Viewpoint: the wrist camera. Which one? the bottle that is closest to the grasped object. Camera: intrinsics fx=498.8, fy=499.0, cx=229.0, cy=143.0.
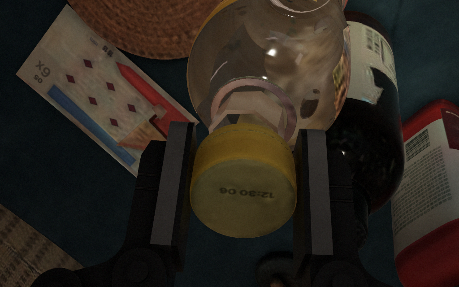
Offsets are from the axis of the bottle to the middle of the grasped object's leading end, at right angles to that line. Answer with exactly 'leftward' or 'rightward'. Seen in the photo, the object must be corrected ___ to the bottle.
leftward

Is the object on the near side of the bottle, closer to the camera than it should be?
Yes

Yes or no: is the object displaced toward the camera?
Yes

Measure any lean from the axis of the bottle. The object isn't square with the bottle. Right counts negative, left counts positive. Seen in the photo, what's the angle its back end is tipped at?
-10°

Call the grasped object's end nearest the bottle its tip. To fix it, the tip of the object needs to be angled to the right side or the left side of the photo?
It needs to be angled to the right side.
